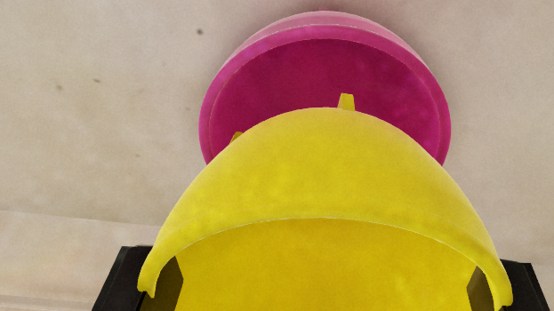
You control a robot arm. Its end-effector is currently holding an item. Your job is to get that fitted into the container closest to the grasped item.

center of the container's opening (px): (324, 147)
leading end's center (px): (325, 170)
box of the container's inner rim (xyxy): [207, 38, 442, 226]
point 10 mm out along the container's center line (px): (324, 176)
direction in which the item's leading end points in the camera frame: [0.03, -0.62, 0.78]
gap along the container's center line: 5 mm
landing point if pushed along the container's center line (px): (325, 157)
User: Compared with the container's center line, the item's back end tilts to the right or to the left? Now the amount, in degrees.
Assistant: left, 1°
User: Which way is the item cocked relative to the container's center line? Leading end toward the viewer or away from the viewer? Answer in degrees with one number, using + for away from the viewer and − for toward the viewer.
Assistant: -5
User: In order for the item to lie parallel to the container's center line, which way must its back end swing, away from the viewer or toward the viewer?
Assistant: toward
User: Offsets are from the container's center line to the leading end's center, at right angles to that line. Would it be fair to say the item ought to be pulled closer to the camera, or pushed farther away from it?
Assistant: pulled
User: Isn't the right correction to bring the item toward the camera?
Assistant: Yes
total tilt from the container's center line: 5°
